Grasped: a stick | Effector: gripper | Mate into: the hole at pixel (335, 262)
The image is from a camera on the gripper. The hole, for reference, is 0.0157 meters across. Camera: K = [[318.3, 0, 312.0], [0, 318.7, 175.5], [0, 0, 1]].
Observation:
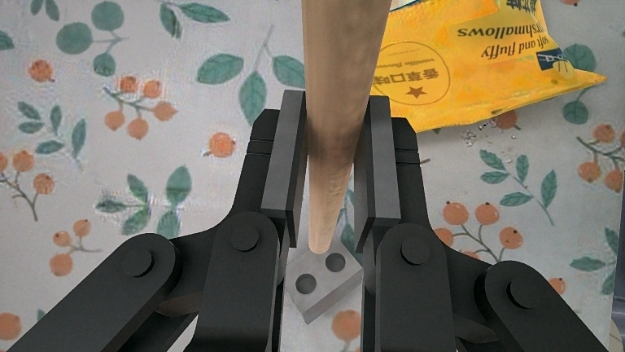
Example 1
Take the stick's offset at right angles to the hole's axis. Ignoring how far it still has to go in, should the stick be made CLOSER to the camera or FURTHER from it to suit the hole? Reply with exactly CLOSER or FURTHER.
CLOSER
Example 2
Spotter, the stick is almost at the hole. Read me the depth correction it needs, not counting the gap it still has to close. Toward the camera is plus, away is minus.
+2.4 mm
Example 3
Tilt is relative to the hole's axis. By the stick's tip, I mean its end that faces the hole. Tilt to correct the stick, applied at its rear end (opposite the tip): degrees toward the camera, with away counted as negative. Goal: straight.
-13°
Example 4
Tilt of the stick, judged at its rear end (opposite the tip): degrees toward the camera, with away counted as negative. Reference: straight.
13°
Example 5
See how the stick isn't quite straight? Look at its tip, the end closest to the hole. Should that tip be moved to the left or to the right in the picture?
Right
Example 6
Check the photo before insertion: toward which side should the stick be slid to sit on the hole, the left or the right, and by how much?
The right, 9.9 mm
